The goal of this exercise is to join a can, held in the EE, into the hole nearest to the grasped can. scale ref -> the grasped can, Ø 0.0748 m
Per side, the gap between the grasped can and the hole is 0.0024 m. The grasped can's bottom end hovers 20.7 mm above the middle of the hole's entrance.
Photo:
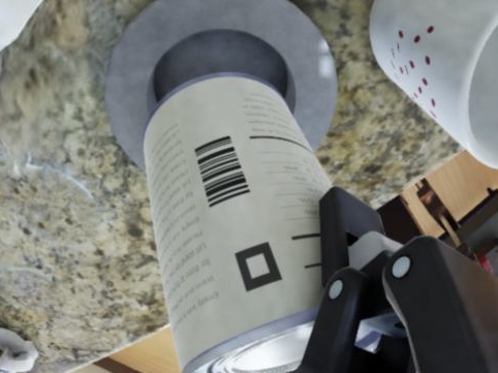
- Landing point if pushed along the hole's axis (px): (217, 118)
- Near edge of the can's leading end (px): (219, 72)
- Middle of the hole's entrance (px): (221, 102)
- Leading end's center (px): (218, 137)
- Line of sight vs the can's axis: 42.4°
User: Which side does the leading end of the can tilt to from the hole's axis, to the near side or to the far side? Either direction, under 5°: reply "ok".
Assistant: Near side
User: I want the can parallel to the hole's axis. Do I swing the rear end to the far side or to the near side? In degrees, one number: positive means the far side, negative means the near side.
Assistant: -12.1
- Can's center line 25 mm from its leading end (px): (230, 173)
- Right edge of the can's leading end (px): (289, 125)
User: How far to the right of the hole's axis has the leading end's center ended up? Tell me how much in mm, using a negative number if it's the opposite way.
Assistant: -2
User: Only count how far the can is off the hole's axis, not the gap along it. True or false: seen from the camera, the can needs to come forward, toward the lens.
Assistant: True
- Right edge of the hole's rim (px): (295, 100)
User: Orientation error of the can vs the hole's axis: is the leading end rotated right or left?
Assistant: Left
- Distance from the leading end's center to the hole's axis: 10 mm
